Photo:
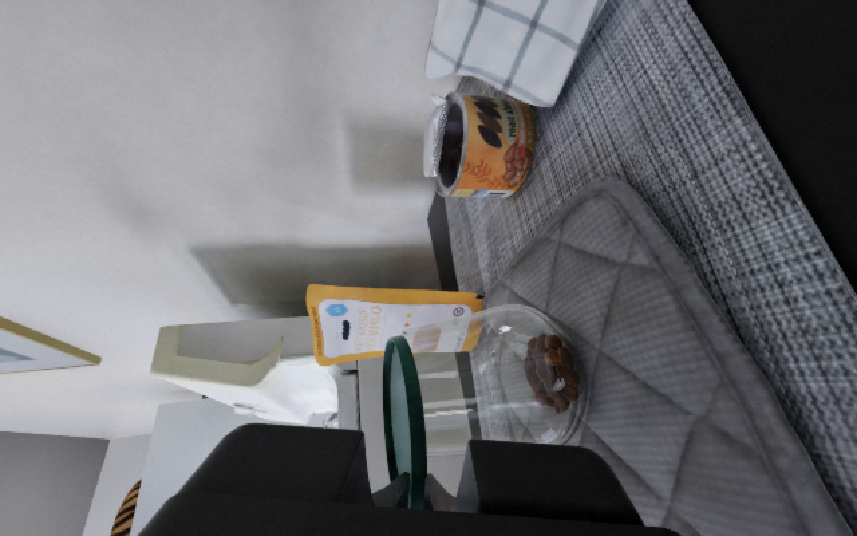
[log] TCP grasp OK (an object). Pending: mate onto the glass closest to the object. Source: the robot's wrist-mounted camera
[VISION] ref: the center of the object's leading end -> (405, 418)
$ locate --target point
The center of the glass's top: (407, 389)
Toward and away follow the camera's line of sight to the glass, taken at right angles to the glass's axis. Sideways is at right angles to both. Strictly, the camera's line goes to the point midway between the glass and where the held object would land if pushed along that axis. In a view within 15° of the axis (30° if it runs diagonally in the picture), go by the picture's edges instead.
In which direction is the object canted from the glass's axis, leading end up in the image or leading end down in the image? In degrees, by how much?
1.0 degrees down
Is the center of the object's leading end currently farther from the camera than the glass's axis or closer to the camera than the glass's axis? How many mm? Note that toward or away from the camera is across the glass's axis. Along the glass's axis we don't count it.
Hard to tell from this view: somewhere between 11 mm closer and 8 mm farther. I'd look again from closer, or from another side.
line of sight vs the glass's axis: 80.0 degrees
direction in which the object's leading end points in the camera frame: [0.96, -0.01, 0.27]
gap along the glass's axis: 4 mm
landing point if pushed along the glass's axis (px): (412, 417)
